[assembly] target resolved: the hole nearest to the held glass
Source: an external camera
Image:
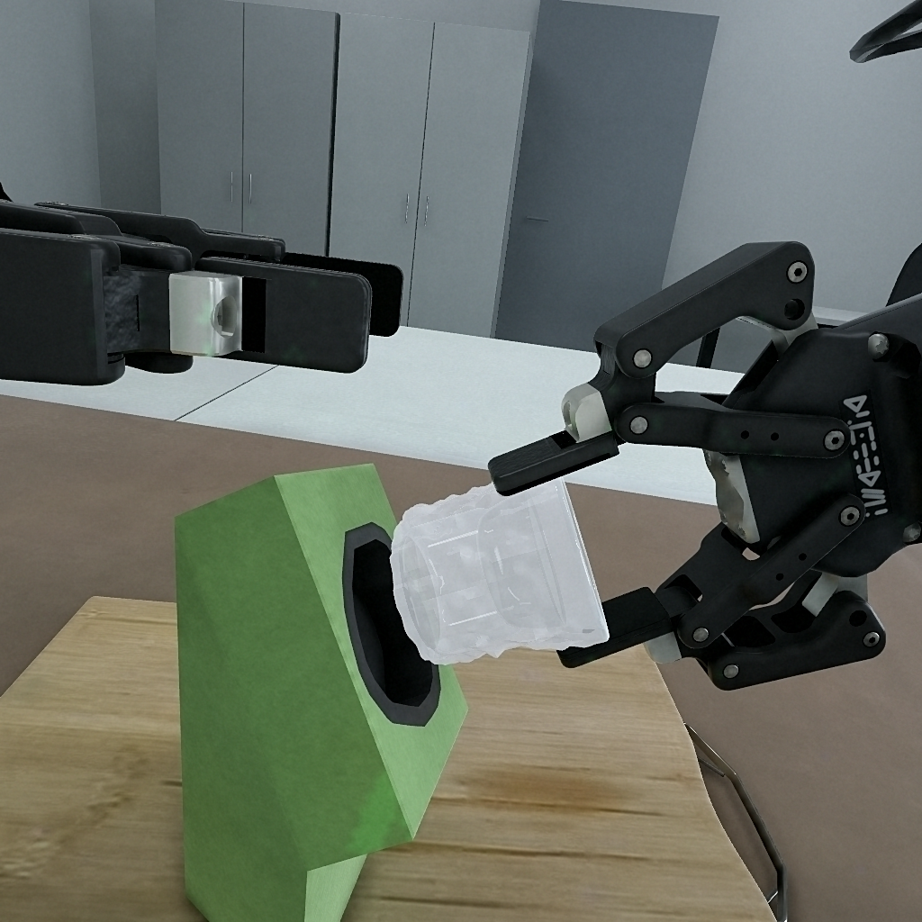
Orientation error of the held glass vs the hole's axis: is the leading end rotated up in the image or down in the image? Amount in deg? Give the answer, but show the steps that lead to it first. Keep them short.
Leading end at (416, 587)
50 mm back along its center line: (562, 547)
If it were straight, that would be at (558, 535)
The difference has a component of 12.7 px down in the image
At about 3.19 px/mm, that's 12.7 / 3.19 = 4.0 mm
Its rear end leans asin(4.0 / 50) = 5° that way, so its leading end points up in the image
Final answer: Up, 5°

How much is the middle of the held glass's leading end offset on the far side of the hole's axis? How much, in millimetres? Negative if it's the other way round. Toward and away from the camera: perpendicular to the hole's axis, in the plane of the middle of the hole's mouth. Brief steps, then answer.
Leading end at (416, 587), hole at (393, 622)
Gap along the axis ≈ 9.6 mm
Pushed straight in, it lands at (390, 597)
Its miss has a component of 4.7 px farther from the camera
Scale that way ≈ 1.05 px/mm
Offset = 4.7 / 1.05 = 4.5 mm
Final answer: +4.5

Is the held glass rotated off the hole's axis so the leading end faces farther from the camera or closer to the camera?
Closer

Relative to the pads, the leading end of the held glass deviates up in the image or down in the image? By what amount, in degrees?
Up, 2°
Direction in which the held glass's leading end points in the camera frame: [-0.95, 0.29, 0.16]
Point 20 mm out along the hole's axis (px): (449, 601)
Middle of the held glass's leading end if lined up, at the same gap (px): (419, 612)
